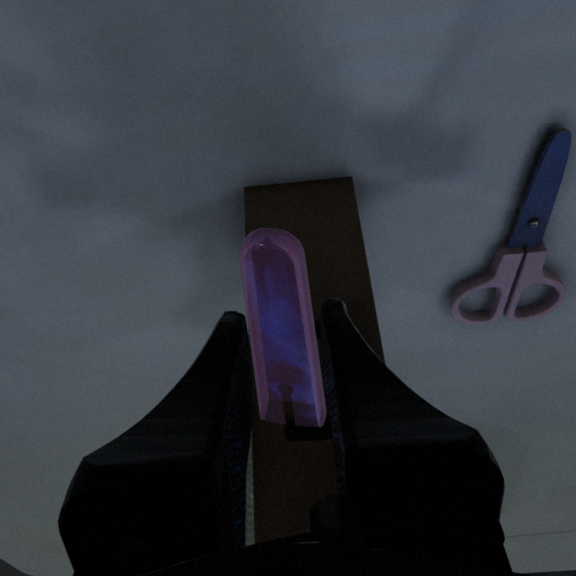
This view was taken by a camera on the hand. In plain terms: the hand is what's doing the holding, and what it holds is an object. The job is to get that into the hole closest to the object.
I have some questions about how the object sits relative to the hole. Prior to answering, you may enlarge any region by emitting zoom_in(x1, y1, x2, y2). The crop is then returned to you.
zoom_in(150, 220, 420, 490)
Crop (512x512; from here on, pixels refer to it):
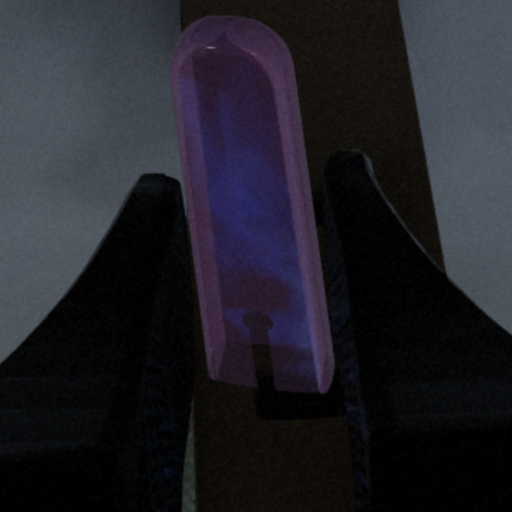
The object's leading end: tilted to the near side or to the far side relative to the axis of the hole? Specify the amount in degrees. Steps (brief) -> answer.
Leading end at (271, 367)
50 mm back along its center line: (241, 141)
If it were straight, that would be at (242, 175)
The difference has a component of 35.4 px to the far side
At about 6.67 px/mm, that's 35.4 / 6.67 = 5.3 mm
Its tail end leans asin(5.3 / 50) = 6° that way, so its leading end points to the near side
Answer: Near side, 6°
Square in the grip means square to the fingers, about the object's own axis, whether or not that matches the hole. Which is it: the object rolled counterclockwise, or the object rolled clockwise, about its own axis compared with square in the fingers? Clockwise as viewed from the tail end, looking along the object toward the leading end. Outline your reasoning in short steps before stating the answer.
Across its leading end, its midline runs from (210, 359) to (333, 374)
Square in the fingers, that would run from (209, 371) to (333, 362)
So it's rolled about 13° clockwise
Answer: Clockwise
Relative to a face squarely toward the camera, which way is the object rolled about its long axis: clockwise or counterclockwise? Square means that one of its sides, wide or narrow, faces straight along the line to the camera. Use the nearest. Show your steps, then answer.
Across its leading end, its midline runs from (210, 359) to (333, 374)
Square to the camera, that would run from (209, 375) to (333, 358)
So it's rolled about 17° clockwise
Answer: Clockwise
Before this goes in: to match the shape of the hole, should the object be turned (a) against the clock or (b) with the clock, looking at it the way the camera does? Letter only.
a
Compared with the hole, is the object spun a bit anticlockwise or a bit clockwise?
clockwise
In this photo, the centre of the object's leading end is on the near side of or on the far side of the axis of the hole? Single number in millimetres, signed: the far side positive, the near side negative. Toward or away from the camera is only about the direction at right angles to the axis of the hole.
3.1
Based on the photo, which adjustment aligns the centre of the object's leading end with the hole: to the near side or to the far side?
Near side
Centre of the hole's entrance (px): (322, 387)
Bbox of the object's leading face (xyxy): [208, 342, 334, 393]
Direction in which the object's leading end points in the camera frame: [0.08, 0.69, 0.72]
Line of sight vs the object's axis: 33°
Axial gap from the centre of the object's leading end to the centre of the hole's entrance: 2.5 mm
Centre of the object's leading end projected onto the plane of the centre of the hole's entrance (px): (272, 374)
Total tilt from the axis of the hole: 6°
